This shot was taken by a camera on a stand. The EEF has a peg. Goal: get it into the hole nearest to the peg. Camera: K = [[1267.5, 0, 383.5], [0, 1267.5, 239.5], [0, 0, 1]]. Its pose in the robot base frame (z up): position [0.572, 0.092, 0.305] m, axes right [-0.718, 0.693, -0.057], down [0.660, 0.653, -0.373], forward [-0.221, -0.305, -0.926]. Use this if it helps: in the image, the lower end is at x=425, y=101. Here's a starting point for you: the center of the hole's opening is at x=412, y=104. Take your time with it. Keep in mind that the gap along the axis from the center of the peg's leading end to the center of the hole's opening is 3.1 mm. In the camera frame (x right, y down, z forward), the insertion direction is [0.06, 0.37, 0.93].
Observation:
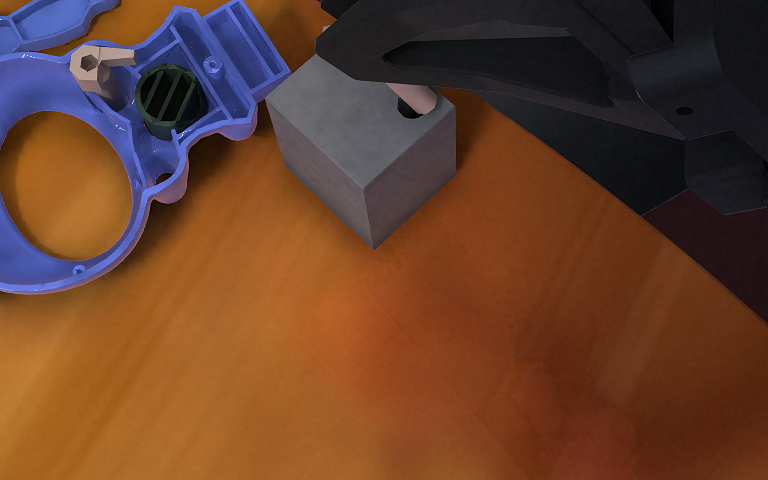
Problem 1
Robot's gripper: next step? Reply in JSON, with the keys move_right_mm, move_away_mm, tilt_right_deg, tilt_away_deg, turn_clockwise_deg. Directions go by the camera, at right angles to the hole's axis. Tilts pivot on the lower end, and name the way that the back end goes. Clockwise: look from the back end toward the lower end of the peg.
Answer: {"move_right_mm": -3.1, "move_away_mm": 1.2, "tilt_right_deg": 26, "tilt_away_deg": -3, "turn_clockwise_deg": 0}
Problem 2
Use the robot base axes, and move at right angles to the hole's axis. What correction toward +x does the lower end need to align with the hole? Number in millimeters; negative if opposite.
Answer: +1.5
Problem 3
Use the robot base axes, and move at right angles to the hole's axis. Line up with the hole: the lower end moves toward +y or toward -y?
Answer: -y
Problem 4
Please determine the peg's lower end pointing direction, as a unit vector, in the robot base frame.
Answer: [-0.29, 0.32, -0.90]
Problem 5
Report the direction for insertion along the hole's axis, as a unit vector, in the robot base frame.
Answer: [0.00, 0.00, -1.00]
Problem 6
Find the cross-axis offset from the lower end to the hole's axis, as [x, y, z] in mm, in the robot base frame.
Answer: [1.5, -2.9, 0.0]
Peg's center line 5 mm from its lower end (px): x=415, y=92
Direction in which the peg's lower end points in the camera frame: [0.48, 0.35, 0.80]
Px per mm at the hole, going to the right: 4.2
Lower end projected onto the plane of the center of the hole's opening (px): x=425, y=108
